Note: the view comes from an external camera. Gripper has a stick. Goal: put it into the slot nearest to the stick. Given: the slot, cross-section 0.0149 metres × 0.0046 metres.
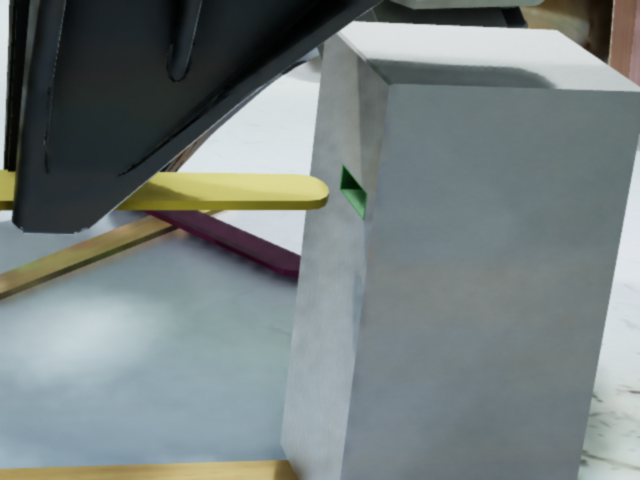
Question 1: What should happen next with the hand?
Twist the stick 4° counterclockwise, as seen from its tail end. Then guide it straight in.
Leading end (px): (327, 191)
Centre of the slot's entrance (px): (353, 191)
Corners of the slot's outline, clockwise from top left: (343, 165), (366, 193), (363, 218), (340, 189)
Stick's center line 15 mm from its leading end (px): (245, 191)
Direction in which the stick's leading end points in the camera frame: [0.96, 0.00, 0.29]
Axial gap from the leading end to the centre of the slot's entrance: 4.8 mm
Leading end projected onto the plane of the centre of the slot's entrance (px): (353, 191)
